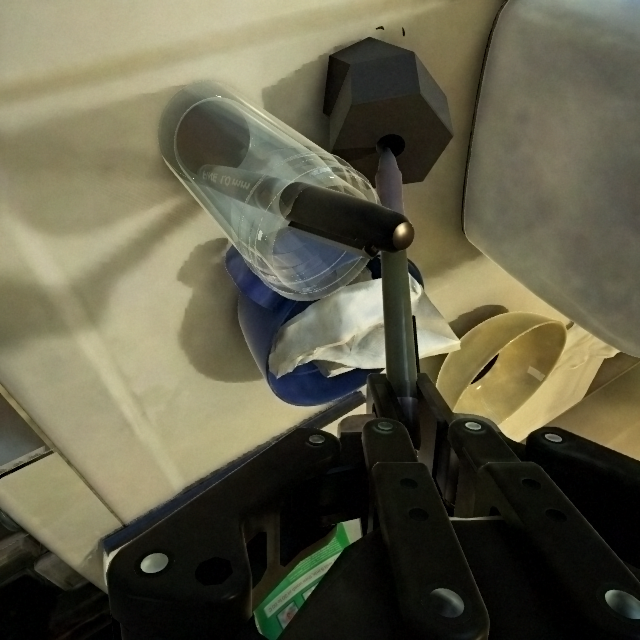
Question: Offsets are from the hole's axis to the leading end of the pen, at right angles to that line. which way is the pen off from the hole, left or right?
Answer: left
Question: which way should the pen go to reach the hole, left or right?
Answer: right
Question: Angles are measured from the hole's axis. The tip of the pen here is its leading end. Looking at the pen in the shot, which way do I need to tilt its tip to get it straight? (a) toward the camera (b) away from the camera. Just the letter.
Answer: b
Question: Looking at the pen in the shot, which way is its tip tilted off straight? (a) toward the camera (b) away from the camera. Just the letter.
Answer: a
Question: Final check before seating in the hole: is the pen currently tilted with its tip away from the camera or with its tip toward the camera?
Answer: It is tilted with its tip 3° toward the camera.
